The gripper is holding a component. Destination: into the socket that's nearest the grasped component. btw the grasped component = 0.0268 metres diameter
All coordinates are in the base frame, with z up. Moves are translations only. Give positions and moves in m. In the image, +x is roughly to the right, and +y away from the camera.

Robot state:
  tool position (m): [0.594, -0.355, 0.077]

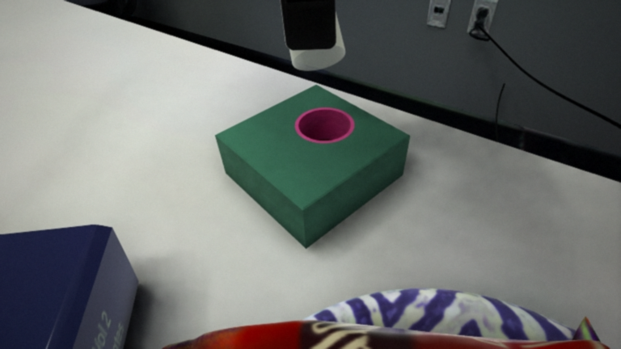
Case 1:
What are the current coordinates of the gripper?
[0.594, -0.355, 0.077]
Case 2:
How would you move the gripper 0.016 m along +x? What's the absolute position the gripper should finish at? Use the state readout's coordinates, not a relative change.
[0.610, -0.355, 0.077]
